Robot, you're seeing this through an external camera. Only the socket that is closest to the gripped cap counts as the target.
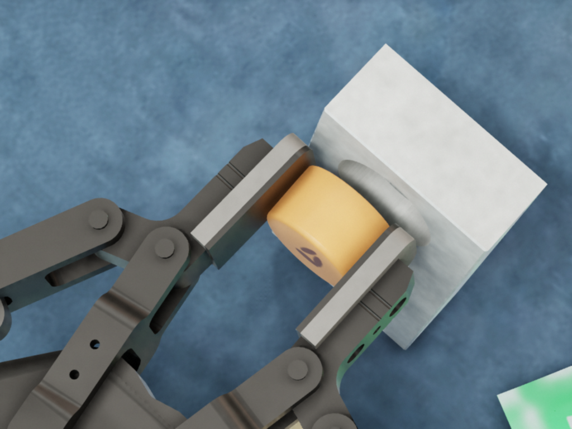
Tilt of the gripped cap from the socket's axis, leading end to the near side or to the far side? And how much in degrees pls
near side, 5°
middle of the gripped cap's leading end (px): (352, 204)
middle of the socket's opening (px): (384, 203)
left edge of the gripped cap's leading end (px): (308, 166)
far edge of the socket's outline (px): (370, 217)
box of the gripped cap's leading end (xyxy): [308, 164, 396, 244]
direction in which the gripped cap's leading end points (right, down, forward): [0.65, -0.73, 0.20]
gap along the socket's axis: 6 mm
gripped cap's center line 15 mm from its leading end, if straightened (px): (314, 245)
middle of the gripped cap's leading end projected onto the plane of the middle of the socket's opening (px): (367, 187)
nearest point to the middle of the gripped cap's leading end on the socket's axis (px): (368, 220)
